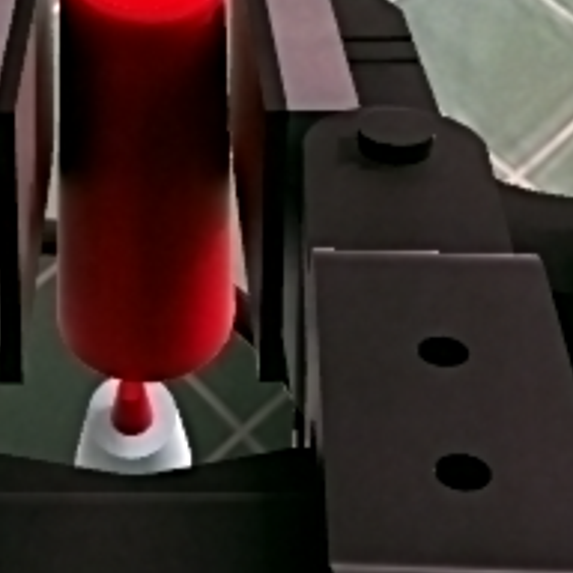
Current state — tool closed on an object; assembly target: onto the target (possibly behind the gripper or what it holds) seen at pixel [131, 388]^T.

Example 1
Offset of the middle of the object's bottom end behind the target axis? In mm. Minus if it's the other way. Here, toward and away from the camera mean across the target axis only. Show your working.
Lower end at (145, 309), target at (131, 388)
Gap along the axis ≈ 26.9 mm
Pushed straight on, it lands at (147, 423)
Its miss has a component of 35.6 px toward the viewer
Scale that way ≈ 8.78 px/mm
Offset = 35.6 / 8.78 = 4.1 mm
Answer: -4.1

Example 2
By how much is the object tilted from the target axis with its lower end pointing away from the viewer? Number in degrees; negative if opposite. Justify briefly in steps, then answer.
Lower end at (145, 309)
30 mm back along its center line: (143, 90)
If it were straight, that would be at (143, 144)
The difference has a component of 57.5 px away from the viewer
At about 10.02 px/mm, that's 57.5 / 10.02 = 5.7 mm
Its top leans asin(5.7 / 30) = 11° that way, so its lower end points toward the viewer
Answer: -11

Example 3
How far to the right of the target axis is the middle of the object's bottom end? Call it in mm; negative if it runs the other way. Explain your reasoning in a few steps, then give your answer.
Lower end at (145, 309), target at (131, 388)
Gap along the axis ≈ 26.9 mm
Pushed straight on, it lands at (147, 423)
Its miss has a component of 14.7 px to the right
Scale that way ≈ 9.19 px/mm
Offset = 14.7 / 9.19 = 1.6 mm
Answer: 1.6

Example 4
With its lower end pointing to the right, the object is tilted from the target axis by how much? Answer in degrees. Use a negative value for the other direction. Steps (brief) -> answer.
Lower end at (145, 309)
30 mm back along its center line: (143, 90)
If it were straight, that would be at (143, 144)
The difference has a component of 1.5 px to the right
At about 11.78 px/mm, that's 1.5 / 11.78 = 0.1 mm
Its top leans asin(0.1 / 30) = 0° that way
Answer: 0

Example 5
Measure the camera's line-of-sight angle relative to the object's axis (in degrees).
38

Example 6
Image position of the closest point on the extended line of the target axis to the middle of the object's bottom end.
(128, 271)
